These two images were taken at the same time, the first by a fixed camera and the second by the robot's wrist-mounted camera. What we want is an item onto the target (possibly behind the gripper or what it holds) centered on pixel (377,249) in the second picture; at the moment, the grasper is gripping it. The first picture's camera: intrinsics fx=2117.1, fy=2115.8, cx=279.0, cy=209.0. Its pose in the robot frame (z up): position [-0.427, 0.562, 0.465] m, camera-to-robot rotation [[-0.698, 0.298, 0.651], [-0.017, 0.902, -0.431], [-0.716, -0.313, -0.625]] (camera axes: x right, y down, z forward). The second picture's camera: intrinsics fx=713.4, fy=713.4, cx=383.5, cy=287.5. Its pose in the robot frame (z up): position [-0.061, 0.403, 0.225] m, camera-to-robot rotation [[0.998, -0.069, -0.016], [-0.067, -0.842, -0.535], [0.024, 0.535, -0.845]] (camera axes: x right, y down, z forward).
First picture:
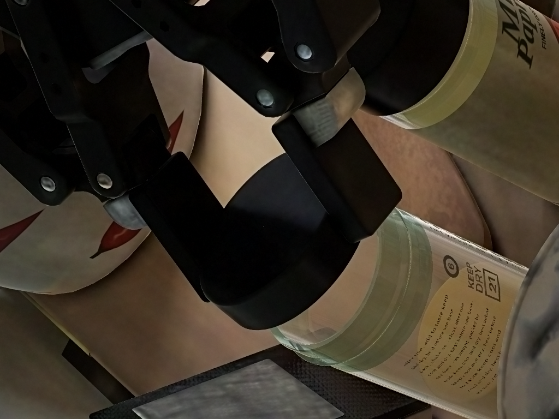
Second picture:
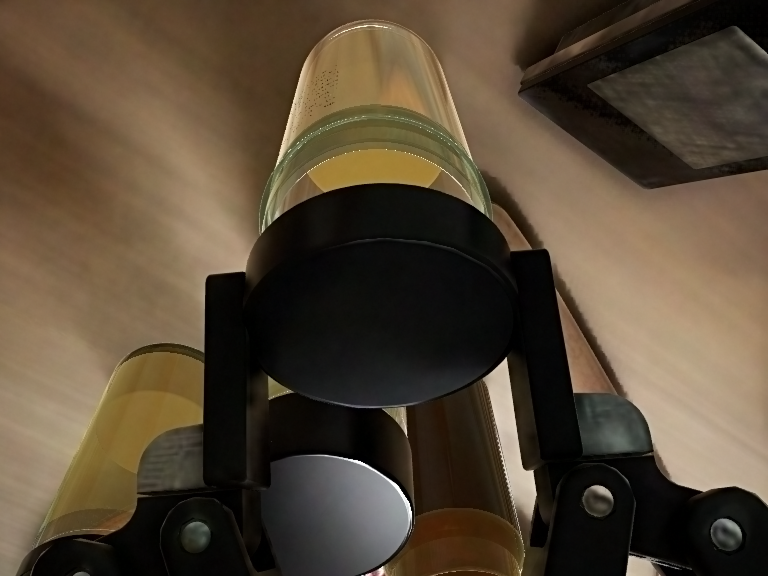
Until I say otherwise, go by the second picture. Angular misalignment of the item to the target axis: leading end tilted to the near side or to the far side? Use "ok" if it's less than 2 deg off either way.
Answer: Near side
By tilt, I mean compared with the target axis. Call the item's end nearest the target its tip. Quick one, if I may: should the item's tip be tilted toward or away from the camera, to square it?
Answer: Away
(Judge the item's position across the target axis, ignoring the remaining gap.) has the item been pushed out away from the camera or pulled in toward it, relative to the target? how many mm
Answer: pushed out away from the camera, 3 mm
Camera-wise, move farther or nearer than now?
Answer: Nearer
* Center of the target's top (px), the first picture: (319, 268)
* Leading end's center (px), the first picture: (298, 248)
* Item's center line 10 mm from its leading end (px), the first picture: (272, 228)
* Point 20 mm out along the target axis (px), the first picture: (265, 245)
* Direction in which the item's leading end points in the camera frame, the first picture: [0.68, 0.55, 0.48]
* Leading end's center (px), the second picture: (380, 284)
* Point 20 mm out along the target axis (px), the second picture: (378, 306)
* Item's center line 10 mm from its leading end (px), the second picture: (382, 325)
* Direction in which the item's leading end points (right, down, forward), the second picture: [-0.04, -0.75, 0.66]
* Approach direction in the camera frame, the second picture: [-0.02, -0.53, 0.84]
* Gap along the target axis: 8 mm
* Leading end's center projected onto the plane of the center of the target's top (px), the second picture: (379, 264)
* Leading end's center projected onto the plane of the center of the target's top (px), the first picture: (319, 257)
